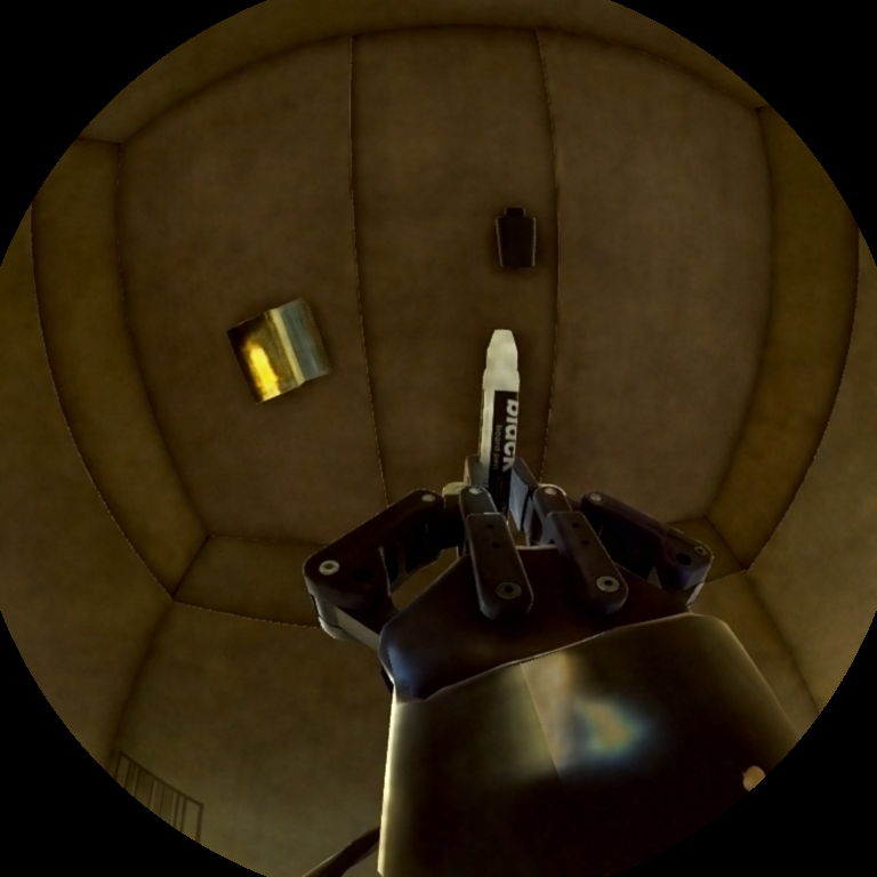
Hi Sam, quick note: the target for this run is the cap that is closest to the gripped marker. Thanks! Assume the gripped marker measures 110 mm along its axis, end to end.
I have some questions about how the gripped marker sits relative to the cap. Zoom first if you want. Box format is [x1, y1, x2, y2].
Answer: [400, 250, 620, 470]
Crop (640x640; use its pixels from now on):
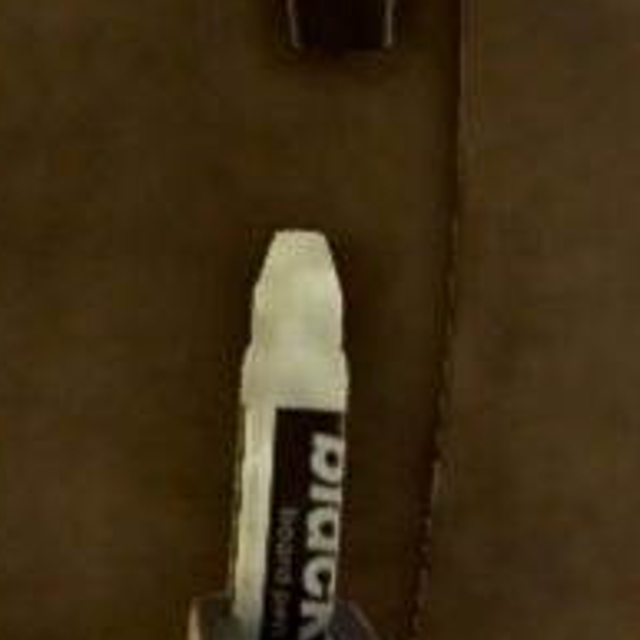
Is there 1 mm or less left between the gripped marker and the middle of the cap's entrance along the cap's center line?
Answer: No
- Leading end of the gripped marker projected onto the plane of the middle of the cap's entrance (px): (297, 44)
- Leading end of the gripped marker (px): (300, 236)
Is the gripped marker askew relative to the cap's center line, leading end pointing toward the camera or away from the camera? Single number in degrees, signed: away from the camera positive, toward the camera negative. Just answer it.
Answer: 21
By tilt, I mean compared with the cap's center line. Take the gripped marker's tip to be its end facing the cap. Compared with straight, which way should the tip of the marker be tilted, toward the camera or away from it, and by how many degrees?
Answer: Toward the camera, 21°
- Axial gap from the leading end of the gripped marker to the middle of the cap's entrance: 31.8 mm
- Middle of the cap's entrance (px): (341, 45)
